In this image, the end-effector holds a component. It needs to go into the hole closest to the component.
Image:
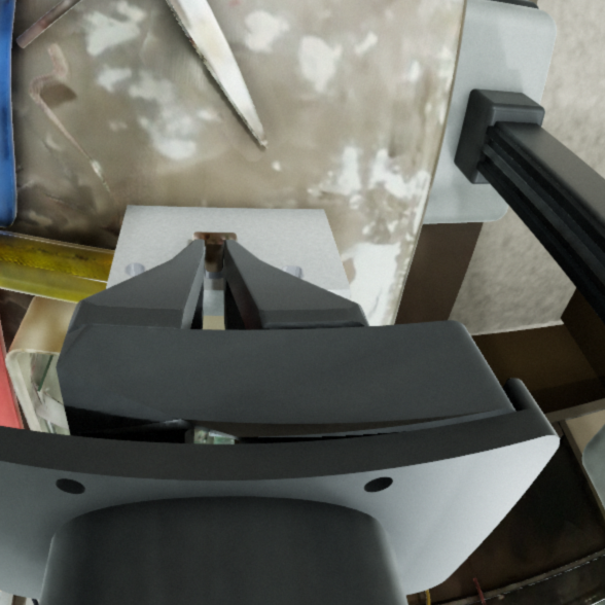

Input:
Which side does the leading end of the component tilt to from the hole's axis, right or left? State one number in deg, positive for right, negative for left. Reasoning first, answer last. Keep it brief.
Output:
Leading end at [213, 267]
10 mm back along its center line: [214, 246]
If it were straight, that would be at [214, 243]
The difference has a component of 0.1 px right
At about 3.16 px/mm, that's 0.1 / 3.16 = 0.0 mm
Its back end leans asin(0.0 / 10) = 0° that way
Answer: 0

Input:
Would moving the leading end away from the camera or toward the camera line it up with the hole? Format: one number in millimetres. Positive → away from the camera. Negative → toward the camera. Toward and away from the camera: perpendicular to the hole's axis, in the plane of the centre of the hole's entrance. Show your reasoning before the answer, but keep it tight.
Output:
Leading end at [213, 267], hole at [214, 272]
Gap along the axis ≈ 6.4 mm
Pushed straight in, it lands at [213, 281]
Its miss has a component of 9.5 px toward the camera
Scale that way ≈ 1.92 px/mm
Offset = 9.5 / 1.92 = 4.9 mm
Answer: 4.9

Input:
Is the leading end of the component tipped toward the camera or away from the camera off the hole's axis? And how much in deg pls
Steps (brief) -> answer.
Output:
If it were straight, the component would be seen about 50° from end-on
It's seen about 42° from end-on
Its back end leans 50 - 42 = 8° toward the camera, so its leading end points away from the camera
Answer: away, 8°
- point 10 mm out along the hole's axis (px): [215, 249]
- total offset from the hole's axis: 5.0 mm
